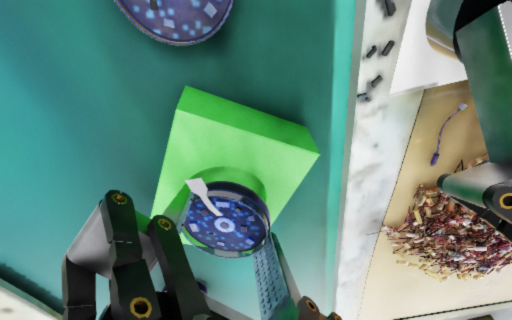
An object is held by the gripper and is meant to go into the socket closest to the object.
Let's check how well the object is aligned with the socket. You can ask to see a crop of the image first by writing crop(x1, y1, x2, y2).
crop(140, 120, 310, 290)
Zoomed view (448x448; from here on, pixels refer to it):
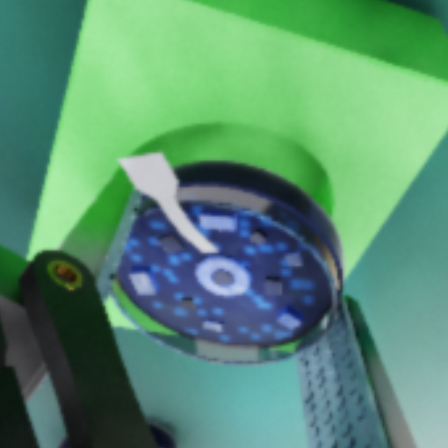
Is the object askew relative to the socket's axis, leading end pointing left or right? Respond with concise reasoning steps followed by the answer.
Leading end at [234, 237]
30 mm back along its center line: [209, 321]
If it were straight, that would be at [234, 327]
The difference has a component of 25.1 px left
At about 3.94 px/mm, that's 25.1 / 3.94 = 6.4 mm
Its tail end leans asin(6.4 / 30) = 12° that way, so its leading end points right
Answer: Right
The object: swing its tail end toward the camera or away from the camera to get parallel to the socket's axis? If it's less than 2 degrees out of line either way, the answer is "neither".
Away
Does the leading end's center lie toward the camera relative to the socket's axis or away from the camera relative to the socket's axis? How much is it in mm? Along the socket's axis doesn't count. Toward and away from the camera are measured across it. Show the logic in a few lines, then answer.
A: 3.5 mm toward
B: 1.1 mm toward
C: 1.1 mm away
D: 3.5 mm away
Leading end at [234, 237], socket at [222, 209]
Gap along the axis ≈ 7.9 mm
Pushed straight in, it lands at [235, 217]
Its miss has a component of 8.0 px away from the camera
Scale that way ≈ 2.29 px/mm
Offset = 8.0 / 2.29 = 3.5 mm
Answer: D
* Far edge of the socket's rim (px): [222, 280]
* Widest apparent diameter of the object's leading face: 204 px
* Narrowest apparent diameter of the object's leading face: 143 px
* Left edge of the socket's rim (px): [107, 210]
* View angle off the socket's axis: 47 degrees
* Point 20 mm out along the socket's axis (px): [221, 263]
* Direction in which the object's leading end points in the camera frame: [0.12, -0.54, 0.83]
